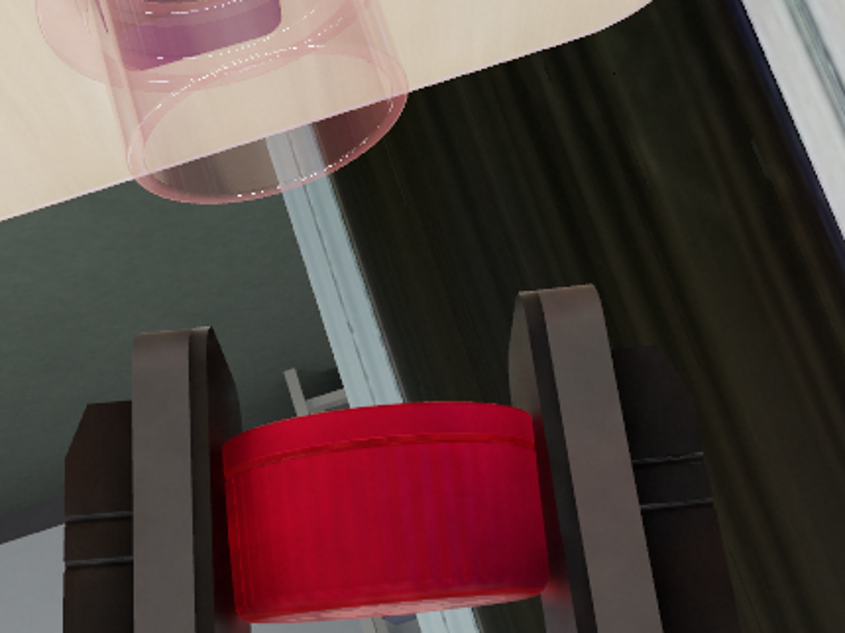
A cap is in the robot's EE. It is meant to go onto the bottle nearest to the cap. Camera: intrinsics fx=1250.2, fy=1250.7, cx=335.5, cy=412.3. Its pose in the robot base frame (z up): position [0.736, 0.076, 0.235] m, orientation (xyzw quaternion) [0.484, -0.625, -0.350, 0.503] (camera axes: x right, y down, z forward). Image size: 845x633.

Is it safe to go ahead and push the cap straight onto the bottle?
Not yet. Swing the cap's tail end 12° right and 2° closer to the camera, pivoting on its leading end. Move the cap 0.8 mm left and 17.7 mm closer to the camera. Then push it straight on.
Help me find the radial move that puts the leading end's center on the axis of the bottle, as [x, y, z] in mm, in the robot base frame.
[17.6, 2.1, 0.0]
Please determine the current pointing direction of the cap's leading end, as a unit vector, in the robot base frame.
[0.05, -0.20, -0.98]
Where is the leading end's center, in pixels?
(376, 436)
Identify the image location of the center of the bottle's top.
(270, 132)
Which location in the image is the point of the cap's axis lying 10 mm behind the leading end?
(387, 542)
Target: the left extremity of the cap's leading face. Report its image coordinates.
(222, 452)
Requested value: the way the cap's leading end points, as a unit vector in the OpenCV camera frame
[-0.09, -0.98, 0.20]
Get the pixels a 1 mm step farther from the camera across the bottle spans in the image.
5.5
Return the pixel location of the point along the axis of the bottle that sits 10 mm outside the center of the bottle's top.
(303, 237)
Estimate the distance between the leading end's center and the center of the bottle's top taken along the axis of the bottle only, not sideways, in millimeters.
24.0
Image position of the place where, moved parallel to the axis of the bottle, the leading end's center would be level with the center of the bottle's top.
(304, 210)
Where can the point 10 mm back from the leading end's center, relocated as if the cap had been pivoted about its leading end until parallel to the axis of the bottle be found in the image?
(409, 537)
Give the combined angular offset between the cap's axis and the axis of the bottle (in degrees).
12
